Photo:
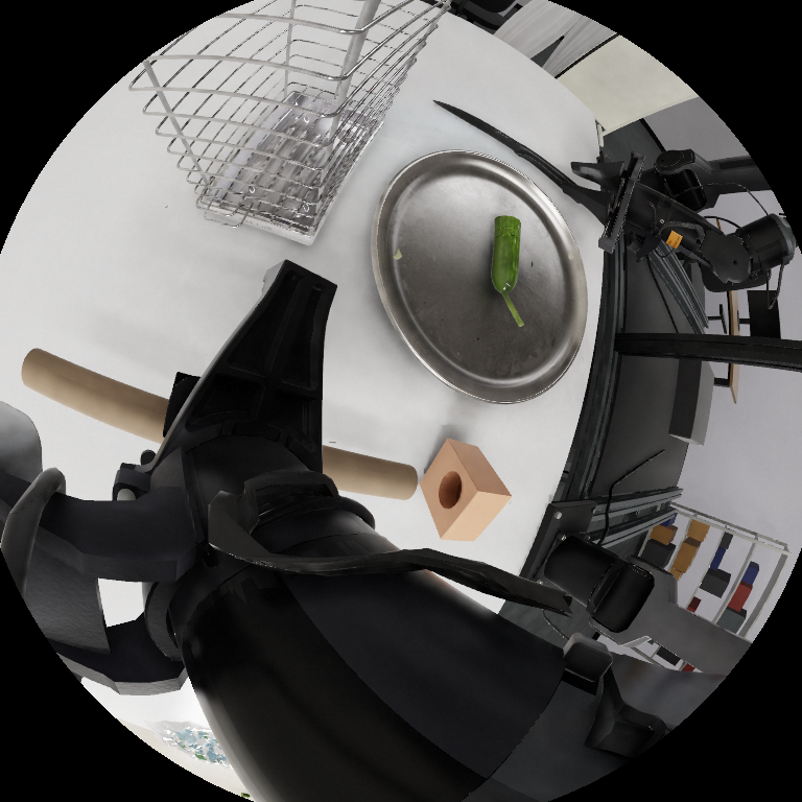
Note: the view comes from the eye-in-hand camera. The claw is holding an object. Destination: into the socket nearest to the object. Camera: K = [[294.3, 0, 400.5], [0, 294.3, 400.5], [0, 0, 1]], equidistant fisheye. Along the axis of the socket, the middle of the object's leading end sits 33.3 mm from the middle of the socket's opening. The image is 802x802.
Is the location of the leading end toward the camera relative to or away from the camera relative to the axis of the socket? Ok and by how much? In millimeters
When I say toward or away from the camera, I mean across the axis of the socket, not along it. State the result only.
away, 3.5 mm
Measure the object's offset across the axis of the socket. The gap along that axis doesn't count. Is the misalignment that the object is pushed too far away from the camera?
Yes
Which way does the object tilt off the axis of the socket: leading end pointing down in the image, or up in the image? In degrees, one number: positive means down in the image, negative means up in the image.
-1
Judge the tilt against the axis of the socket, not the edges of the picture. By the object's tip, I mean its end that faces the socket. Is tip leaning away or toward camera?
away
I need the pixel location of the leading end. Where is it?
(409, 483)
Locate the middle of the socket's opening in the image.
(449, 489)
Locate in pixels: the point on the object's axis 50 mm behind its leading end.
(343, 470)
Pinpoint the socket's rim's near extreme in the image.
(461, 491)
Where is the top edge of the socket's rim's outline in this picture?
(453, 470)
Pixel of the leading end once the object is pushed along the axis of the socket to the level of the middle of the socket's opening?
(446, 490)
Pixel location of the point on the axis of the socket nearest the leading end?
(411, 482)
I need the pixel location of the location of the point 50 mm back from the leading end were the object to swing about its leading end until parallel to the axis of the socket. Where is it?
(341, 468)
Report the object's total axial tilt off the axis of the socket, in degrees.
6°
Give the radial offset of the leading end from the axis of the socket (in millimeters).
3.5 mm
